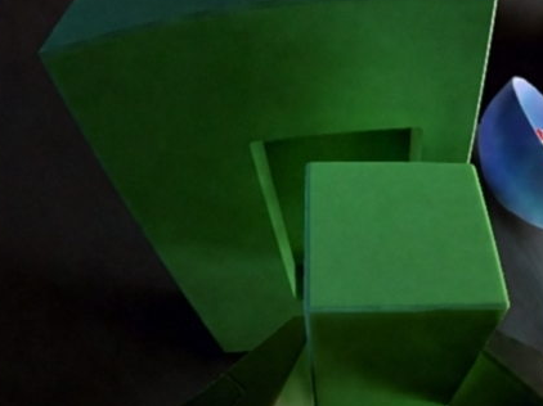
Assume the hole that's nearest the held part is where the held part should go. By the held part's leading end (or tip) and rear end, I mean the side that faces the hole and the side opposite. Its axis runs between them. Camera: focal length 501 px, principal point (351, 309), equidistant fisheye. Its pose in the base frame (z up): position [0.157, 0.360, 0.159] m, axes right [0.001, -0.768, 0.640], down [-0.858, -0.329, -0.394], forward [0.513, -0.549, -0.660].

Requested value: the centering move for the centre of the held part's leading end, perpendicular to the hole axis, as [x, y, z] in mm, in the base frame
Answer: [0.1, -1.3, -11.3]
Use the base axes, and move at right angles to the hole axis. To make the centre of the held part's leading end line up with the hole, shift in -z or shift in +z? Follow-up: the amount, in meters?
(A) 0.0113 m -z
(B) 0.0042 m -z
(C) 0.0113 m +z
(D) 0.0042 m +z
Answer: A
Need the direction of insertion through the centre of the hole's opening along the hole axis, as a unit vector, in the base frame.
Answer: [1.00, 0.09, 0.00]
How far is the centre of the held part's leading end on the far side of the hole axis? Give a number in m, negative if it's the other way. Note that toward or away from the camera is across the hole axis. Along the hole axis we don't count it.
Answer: -0.0091
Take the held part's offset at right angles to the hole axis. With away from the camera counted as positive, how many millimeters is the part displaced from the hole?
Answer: -9.1 mm
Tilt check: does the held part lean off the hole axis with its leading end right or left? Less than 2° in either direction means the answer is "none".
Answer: none
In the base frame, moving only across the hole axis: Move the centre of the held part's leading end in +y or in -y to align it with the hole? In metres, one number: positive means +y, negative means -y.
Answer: -0.0013
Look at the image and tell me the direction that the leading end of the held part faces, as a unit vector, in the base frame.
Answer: [1.00, 0.05, -0.01]
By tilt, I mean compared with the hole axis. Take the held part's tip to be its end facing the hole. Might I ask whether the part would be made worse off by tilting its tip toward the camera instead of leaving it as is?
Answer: No
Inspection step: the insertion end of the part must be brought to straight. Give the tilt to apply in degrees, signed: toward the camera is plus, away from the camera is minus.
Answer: 2°
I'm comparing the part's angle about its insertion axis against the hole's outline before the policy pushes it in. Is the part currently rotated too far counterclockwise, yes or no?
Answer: No.
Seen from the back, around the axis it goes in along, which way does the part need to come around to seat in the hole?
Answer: Counterclockwise
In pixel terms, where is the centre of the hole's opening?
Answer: (345, 231)
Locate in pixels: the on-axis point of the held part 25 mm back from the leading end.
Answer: (387, 370)
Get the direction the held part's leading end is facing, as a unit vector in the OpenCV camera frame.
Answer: [-0.04, -0.87, 0.49]
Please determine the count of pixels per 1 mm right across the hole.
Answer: 4.1
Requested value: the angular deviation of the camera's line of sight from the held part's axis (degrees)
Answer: 55°
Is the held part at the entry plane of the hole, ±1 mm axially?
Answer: no
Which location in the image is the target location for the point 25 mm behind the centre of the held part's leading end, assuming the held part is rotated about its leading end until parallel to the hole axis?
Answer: (390, 372)
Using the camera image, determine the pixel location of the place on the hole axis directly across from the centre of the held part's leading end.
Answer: (349, 286)
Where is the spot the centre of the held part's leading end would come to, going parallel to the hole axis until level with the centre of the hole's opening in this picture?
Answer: (372, 205)
